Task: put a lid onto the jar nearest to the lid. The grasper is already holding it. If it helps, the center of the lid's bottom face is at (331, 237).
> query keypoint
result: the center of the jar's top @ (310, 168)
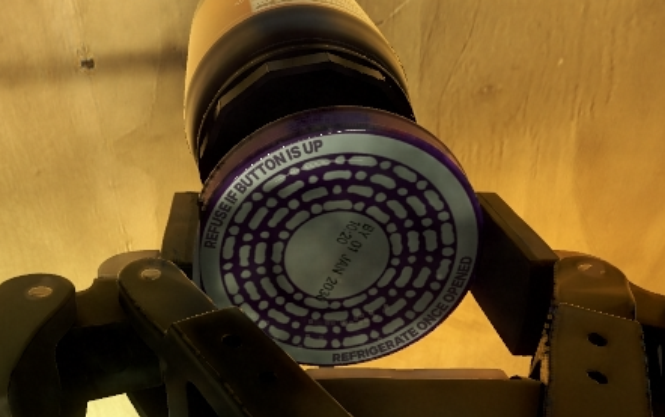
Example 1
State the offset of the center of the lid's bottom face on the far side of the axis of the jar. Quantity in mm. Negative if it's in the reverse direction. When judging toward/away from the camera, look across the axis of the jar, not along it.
4.9
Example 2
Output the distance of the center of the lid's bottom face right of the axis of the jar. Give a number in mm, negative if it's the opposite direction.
0.1
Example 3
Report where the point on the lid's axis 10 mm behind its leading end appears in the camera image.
(338, 261)
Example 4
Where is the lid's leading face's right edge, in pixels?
(473, 198)
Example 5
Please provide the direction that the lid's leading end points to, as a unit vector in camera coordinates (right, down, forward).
[0.00, -0.49, 0.87]
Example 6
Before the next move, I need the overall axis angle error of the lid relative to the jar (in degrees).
1.3
